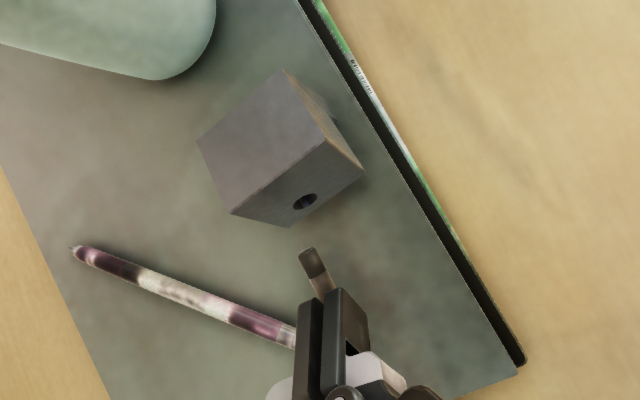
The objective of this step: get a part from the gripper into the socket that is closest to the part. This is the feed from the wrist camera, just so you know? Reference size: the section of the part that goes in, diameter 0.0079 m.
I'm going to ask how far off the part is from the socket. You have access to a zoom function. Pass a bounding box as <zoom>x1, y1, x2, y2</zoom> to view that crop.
<zoom>240, 150, 370, 280</zoom>
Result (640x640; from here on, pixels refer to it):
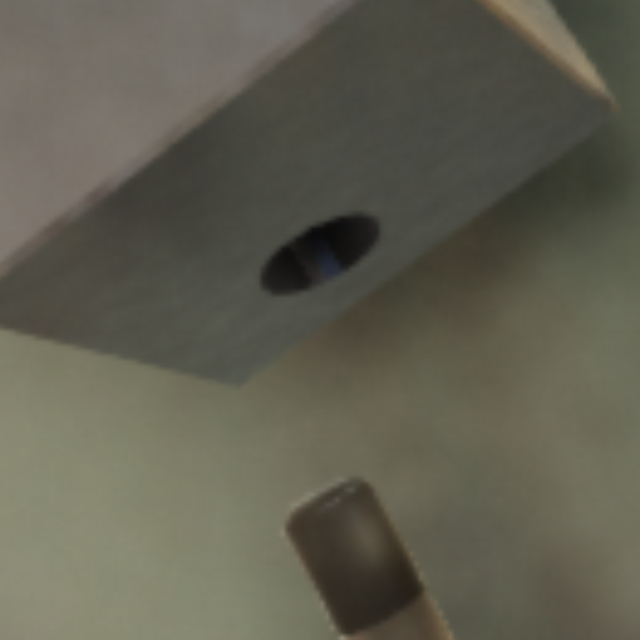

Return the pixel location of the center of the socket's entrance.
(320, 255)

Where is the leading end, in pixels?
(320, 493)

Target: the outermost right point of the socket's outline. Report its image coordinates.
(380, 223)

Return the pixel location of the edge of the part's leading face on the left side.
(275, 517)

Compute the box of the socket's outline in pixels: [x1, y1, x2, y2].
[259, 213, 380, 294]

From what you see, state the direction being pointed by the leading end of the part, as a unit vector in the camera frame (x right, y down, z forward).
[-0.46, -0.89, -0.04]

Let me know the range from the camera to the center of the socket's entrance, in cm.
14.2 cm

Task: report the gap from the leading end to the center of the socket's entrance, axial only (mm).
15.2 mm

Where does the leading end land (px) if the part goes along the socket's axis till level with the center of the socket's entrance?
(238, 334)

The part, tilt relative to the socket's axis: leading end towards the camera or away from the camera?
towards

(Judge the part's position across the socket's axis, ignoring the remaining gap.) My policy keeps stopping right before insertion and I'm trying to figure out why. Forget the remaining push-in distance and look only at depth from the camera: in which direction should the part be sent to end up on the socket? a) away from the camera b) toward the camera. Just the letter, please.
b

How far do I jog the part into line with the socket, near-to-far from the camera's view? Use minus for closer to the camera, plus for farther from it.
-6.4 mm
